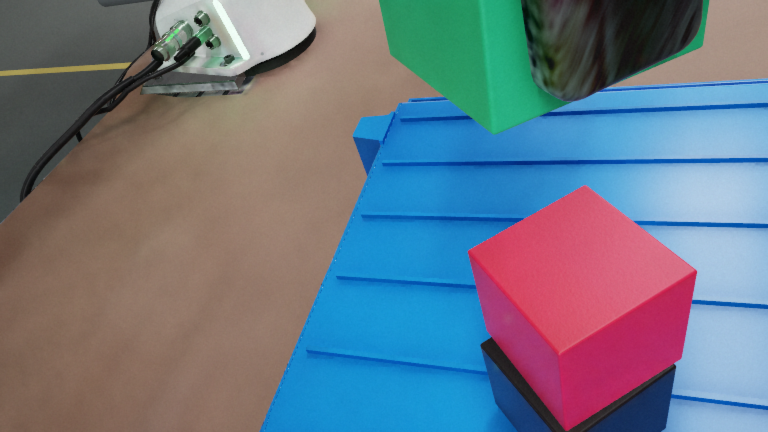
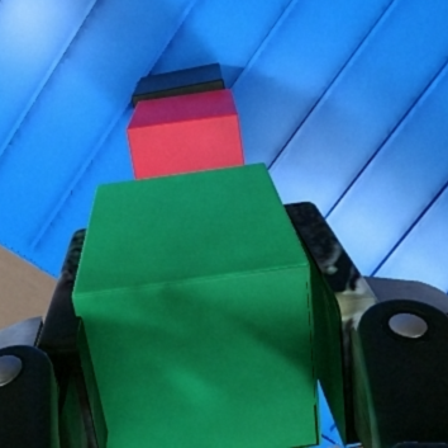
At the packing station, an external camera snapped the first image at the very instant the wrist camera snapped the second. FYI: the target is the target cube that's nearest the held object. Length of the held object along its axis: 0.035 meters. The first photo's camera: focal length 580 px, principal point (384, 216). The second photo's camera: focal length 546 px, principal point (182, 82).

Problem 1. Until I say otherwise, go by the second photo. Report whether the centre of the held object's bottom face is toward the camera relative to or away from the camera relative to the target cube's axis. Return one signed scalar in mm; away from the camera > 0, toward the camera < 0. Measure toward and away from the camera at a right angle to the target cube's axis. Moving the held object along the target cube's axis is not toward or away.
-5.4
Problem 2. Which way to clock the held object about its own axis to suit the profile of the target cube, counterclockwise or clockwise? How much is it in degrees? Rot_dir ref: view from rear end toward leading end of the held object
1.3° counterclockwise
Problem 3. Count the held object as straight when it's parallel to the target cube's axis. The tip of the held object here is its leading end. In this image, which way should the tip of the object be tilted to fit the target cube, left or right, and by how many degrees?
Right, 4.3 degrees
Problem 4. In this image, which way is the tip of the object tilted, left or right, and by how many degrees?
Left, 4.3 degrees
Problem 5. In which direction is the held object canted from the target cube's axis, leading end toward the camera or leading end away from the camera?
Toward
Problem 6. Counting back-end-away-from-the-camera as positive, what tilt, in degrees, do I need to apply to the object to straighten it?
-4.2 degrees
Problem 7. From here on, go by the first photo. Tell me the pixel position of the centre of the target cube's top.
(573, 259)
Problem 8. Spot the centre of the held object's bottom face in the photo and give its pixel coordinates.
(530, 52)
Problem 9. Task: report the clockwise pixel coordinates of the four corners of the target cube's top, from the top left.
(465, 249), (585, 182), (700, 270), (558, 356)
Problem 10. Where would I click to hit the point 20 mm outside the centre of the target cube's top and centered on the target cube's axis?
(570, 196)
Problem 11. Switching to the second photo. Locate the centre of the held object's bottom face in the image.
(190, 246)
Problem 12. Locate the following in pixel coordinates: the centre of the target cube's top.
(189, 174)
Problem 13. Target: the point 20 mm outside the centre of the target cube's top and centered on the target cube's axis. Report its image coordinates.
(188, 201)
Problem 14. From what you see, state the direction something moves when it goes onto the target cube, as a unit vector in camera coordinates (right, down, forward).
[0.03, -0.21, 0.98]
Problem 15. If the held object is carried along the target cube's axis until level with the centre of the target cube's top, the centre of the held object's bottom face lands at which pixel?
(192, 158)
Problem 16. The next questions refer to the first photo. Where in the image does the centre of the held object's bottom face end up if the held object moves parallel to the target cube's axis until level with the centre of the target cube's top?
(549, 265)
